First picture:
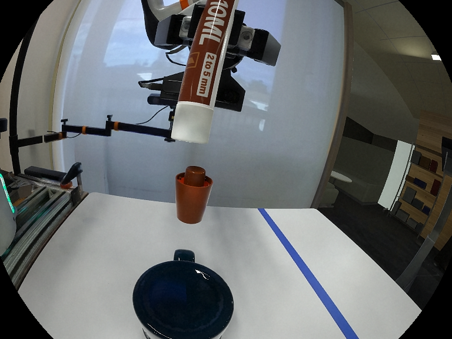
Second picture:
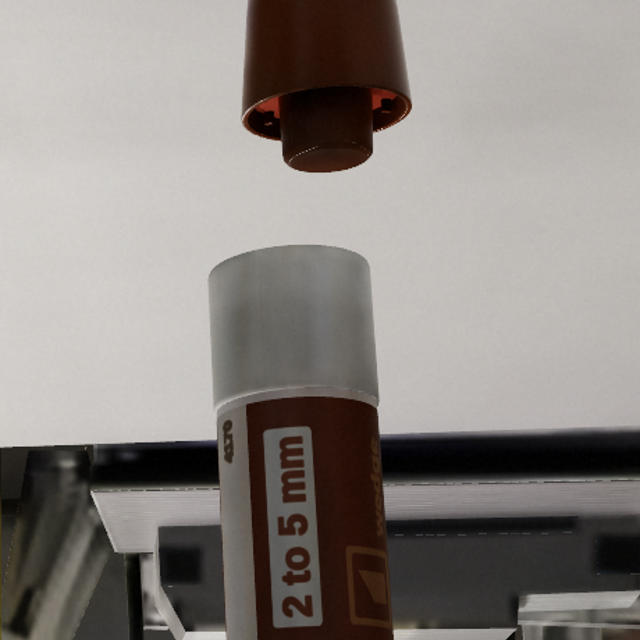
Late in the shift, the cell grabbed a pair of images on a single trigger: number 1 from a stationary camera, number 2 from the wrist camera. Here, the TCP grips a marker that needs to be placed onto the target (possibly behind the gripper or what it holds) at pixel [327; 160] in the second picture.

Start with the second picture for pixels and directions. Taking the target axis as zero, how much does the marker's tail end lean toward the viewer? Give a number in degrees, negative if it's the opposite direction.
+5
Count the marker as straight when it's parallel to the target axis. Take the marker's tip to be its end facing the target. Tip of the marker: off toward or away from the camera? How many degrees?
Away, 5°
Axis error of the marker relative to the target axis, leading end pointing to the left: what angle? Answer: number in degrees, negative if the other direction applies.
+1
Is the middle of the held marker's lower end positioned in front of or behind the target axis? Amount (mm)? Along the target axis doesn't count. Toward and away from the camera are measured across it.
In front, 1.8 mm
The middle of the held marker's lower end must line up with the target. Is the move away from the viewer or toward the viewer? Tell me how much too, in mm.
Away, 1.8 mm
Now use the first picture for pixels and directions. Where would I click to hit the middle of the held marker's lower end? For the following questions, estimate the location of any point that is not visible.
[189, 140]
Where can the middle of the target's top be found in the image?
[195, 168]
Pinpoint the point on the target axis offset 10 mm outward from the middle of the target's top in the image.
[199, 148]
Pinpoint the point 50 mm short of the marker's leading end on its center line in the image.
[209, 44]
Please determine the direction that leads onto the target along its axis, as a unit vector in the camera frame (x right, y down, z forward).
[-0.20, 0.93, 0.30]
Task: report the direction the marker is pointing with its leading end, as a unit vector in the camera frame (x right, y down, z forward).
[-0.18, 0.96, 0.21]
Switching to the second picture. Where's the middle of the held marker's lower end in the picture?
[288, 271]
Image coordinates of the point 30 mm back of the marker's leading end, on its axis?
[303, 536]
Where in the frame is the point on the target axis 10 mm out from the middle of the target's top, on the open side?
[331, 246]
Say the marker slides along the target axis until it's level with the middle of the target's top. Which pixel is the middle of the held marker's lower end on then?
[283, 159]
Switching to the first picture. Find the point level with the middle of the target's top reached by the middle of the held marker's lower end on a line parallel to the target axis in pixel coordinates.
[185, 166]
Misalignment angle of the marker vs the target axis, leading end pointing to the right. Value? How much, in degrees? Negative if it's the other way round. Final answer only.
0
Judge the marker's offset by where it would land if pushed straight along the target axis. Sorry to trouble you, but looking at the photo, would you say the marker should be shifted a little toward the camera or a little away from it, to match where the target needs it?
toward
